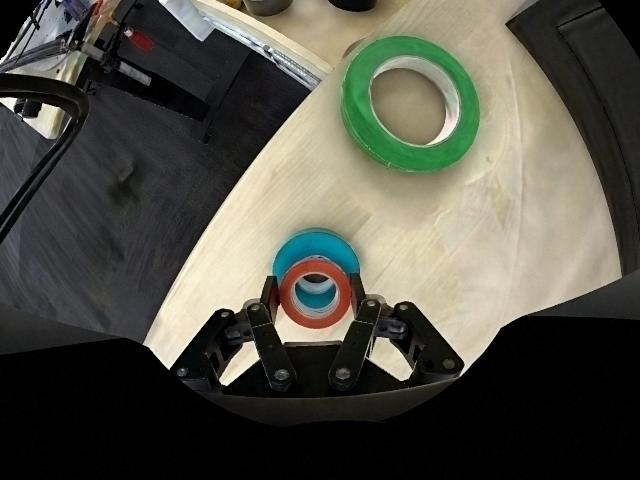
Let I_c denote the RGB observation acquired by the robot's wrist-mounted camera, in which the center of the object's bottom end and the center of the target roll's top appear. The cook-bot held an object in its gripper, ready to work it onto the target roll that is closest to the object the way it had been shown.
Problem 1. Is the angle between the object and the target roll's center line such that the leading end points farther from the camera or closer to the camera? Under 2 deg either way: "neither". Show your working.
If it were straight, the object would be seen about 26° from end-on
It's seen about 14° from end-on
Its rear end leans 26 - 14 = 12° closer to the camera, so its leading end points farther from the camera
Final answer: farther
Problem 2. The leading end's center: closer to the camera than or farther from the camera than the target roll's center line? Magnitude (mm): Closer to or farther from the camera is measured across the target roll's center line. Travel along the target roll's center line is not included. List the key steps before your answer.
Leading end at (315, 289), target roll at (316, 275)
Gap along the axis ≈ 9.2 mm
Pushed straight on, it lands at (315, 284)
Its miss has a component of 9.1 px farther from the camera
Scale that way ≈ 1.11 px/mm
Offset = 9.1 / 1.11 = 8.2 mm
Final answer: 8.2 mm farther
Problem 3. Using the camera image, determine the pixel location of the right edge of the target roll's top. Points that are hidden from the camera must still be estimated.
(360, 276)
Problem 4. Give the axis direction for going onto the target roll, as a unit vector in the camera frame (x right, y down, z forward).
[0.00, -0.25, 0.97]
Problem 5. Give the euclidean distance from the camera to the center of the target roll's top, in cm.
20.7 cm
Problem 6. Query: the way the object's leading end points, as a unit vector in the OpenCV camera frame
[0.00, -0.04, 1.00]
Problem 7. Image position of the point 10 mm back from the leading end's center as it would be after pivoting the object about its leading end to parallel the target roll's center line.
(315, 294)
